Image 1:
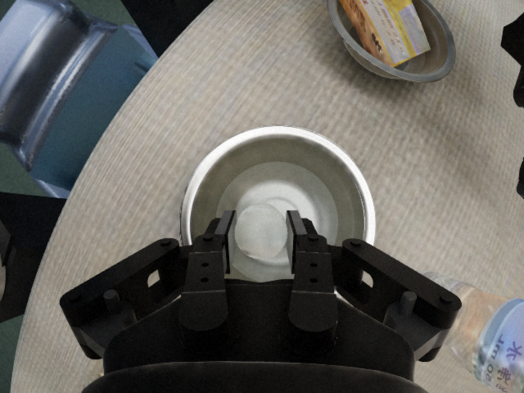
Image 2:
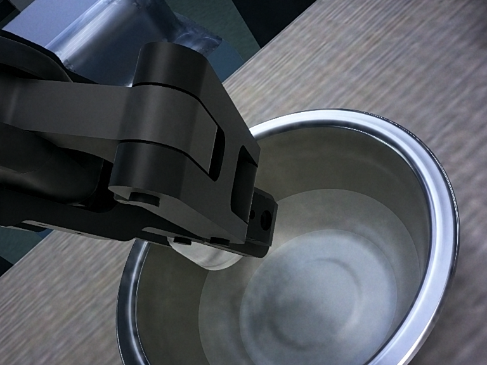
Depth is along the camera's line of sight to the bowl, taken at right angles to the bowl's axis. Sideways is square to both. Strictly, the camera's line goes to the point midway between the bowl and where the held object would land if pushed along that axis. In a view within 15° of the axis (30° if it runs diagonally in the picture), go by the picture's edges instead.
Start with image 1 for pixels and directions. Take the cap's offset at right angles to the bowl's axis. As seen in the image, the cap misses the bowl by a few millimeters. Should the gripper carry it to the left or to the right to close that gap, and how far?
To the right, 12.1 mm

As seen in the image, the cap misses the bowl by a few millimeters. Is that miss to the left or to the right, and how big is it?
To the left, 12.1 mm

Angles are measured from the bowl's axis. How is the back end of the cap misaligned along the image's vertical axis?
Tilted down

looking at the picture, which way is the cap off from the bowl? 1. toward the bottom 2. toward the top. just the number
1

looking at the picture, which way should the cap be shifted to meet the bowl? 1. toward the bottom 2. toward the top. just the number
2
